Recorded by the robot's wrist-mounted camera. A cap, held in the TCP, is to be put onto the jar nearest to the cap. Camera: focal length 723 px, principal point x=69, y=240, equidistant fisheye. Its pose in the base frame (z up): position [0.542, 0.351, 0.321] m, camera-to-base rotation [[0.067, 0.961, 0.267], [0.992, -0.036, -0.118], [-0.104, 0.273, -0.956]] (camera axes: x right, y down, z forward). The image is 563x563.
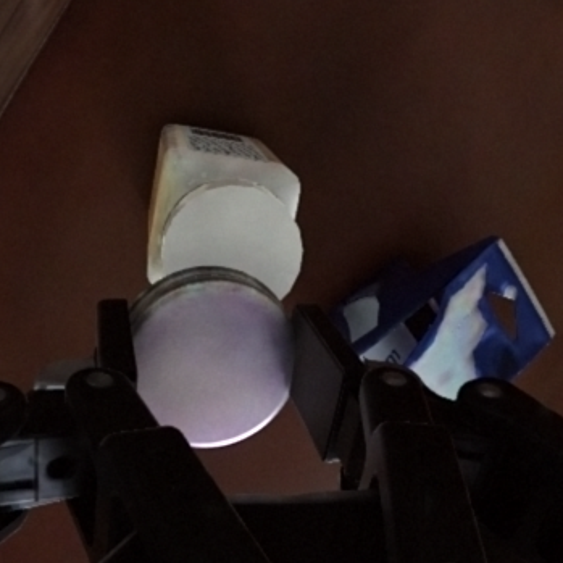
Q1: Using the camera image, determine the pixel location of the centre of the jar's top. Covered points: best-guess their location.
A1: x=232, y=255
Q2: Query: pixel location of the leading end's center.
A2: x=204, y=351
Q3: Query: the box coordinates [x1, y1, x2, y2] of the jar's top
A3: [161, 184, 302, 321]
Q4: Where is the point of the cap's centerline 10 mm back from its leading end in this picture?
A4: x=211, y=368
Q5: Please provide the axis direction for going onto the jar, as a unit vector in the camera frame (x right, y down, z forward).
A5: [0.10, -0.27, 0.96]
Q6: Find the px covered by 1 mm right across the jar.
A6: 3.7
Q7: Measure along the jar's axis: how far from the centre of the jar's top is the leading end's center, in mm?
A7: 26.0 mm
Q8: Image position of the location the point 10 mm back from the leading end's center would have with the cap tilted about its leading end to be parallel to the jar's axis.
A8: x=207, y=369
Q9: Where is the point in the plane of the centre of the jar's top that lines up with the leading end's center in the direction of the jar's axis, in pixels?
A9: x=197, y=312
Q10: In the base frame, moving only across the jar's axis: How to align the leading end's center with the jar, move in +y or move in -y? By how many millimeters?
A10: 9.8 mm +y
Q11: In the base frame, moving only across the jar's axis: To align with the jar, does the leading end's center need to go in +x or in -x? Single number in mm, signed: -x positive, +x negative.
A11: 16.4
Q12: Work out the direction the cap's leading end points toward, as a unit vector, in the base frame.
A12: [0.04, -0.09, -1.00]
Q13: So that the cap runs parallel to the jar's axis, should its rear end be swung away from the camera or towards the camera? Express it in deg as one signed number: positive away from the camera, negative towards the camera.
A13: 1
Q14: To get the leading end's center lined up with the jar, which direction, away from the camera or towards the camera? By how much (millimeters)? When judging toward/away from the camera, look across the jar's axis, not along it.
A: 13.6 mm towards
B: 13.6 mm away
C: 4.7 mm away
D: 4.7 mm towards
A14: A
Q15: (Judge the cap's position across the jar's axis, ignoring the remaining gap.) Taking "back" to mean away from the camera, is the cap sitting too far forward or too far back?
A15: too far back
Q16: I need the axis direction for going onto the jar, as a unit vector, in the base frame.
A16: [0.00, 0.00, -1.00]
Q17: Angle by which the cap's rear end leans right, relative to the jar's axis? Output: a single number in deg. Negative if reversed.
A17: 6
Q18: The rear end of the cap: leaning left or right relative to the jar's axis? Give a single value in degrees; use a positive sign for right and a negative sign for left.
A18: 6
